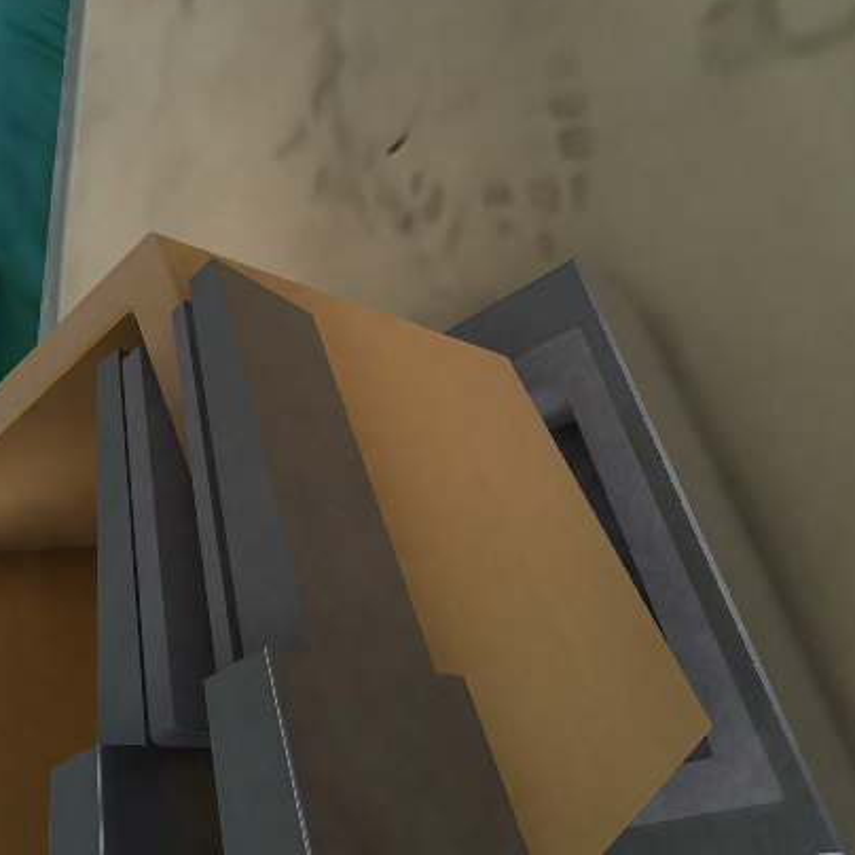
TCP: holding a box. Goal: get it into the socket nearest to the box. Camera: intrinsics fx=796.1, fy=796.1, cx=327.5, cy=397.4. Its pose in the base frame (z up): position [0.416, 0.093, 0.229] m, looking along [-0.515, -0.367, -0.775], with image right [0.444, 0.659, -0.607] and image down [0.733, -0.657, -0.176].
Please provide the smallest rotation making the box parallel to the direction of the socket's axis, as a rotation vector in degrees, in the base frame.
[-1, -4, 0]
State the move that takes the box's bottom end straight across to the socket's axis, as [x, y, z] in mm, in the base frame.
[-1.7, -4.0, 0.0]
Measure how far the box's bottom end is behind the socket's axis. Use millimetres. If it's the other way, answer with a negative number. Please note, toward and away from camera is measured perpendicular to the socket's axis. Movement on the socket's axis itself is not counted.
-4.3
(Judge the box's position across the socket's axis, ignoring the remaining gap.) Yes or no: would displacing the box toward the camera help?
No
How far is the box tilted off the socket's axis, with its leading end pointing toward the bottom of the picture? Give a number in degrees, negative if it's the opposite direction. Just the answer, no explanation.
-5
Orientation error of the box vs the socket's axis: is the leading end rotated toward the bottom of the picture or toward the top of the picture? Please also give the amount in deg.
5° up
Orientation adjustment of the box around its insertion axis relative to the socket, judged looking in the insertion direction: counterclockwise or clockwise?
clockwise
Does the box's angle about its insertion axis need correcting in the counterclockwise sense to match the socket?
No.
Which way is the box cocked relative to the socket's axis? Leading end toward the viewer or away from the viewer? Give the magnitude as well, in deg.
1° away
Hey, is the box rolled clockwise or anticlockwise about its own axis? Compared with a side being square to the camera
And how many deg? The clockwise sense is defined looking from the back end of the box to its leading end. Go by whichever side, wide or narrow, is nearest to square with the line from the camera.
12° anticlockwise
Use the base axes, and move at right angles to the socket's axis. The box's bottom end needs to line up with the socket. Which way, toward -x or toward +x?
-x
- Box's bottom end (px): x=441, y=605
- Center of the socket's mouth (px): x=463, y=607
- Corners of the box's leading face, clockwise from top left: x=255, y=522, x=507, y=355, x=714, y=728, x=377, y=847
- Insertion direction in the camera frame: [0.61, 0.18, 0.77]
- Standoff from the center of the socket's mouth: 18.3 mm
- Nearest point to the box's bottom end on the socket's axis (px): x=424, y=609
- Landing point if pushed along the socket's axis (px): x=479, y=603
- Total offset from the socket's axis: 4.3 mm
